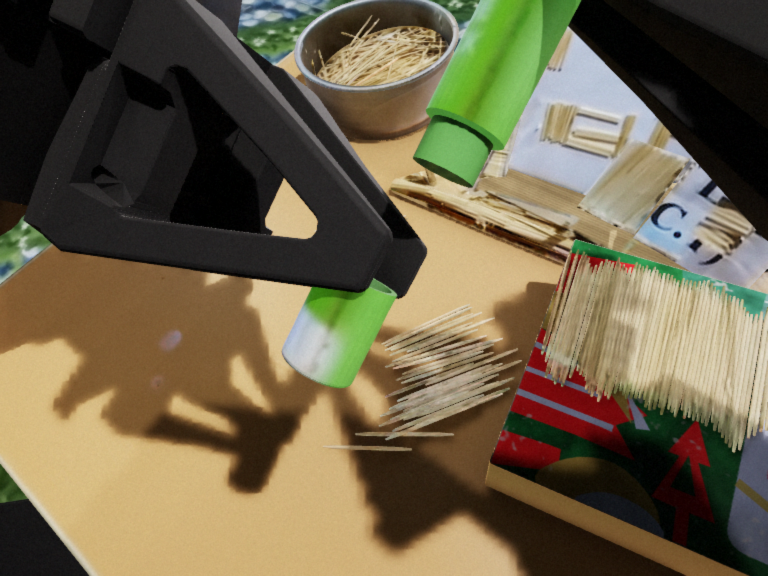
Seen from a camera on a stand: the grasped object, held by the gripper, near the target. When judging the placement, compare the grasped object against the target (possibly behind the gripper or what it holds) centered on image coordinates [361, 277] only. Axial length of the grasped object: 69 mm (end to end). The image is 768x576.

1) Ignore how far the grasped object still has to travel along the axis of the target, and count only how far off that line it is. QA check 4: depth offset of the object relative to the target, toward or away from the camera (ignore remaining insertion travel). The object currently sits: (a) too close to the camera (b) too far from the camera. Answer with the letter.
a
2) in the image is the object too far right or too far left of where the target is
too far right
